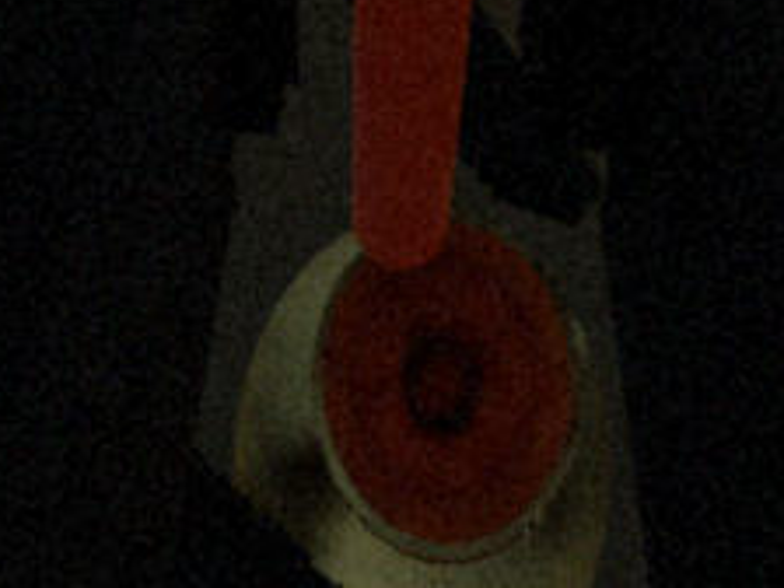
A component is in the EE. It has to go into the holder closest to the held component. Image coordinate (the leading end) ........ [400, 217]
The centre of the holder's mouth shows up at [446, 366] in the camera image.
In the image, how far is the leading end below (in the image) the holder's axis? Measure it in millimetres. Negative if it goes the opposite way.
-10.6
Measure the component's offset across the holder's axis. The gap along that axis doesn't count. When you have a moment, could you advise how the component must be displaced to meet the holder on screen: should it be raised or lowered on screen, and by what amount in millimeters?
Lowered, 10.6 mm
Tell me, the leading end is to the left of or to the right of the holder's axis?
left
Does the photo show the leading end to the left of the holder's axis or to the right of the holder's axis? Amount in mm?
6.8 mm left
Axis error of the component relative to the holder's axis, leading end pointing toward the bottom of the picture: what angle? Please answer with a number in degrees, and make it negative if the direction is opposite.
11
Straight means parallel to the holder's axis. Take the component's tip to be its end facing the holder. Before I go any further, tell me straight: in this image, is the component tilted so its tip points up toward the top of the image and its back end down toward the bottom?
No
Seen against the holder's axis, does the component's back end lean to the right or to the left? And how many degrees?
0 deg
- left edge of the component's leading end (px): [352, 217]
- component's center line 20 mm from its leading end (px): [405, 125]
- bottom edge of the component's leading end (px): [399, 273]
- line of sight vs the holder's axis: 8 deg
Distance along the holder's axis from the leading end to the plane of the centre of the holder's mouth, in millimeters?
Can't tell exactly when looking along the axis: roughly 20 to 37 mm. A side view would settle it.
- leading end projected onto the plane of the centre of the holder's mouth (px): [395, 266]
